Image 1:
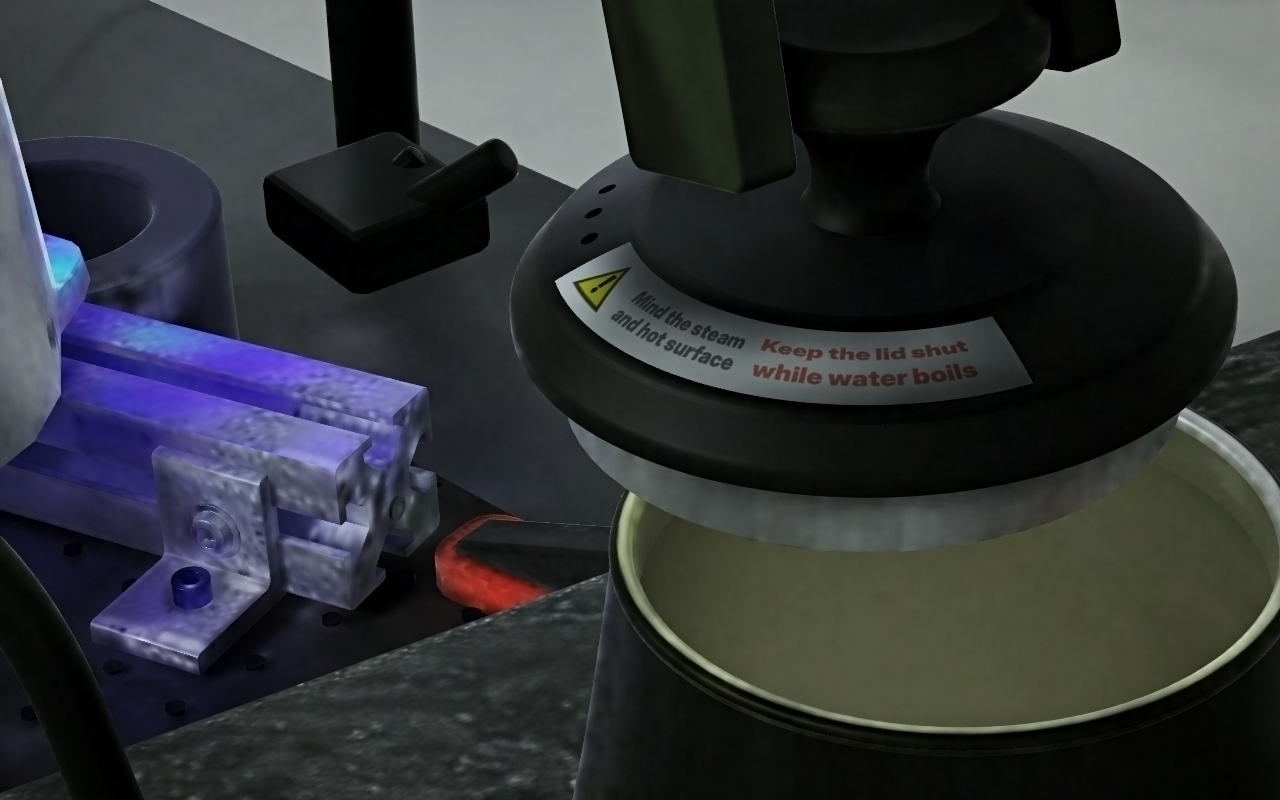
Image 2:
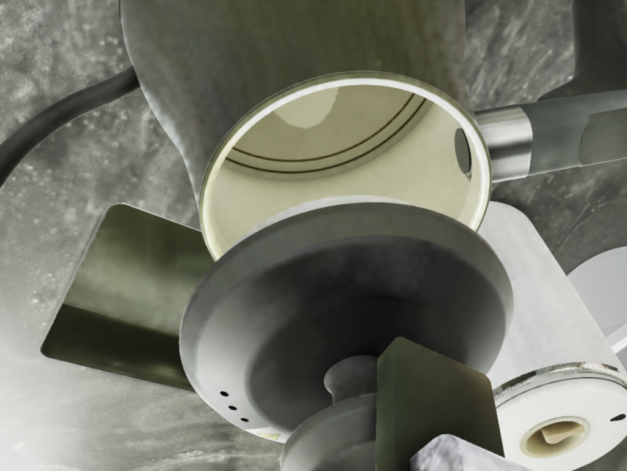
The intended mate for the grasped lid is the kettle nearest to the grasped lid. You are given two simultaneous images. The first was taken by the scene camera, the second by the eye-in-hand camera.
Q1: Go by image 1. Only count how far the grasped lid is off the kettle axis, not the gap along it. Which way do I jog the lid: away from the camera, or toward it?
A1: away
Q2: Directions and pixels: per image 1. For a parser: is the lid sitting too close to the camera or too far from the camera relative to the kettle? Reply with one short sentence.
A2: It is too close to the camera.
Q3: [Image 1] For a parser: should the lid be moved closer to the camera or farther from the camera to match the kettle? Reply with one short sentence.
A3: It should be moved farther from the camera.
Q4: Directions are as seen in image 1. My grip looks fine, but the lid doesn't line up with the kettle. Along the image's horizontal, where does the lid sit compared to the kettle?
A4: To the left of it.
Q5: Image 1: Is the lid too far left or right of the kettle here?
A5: left
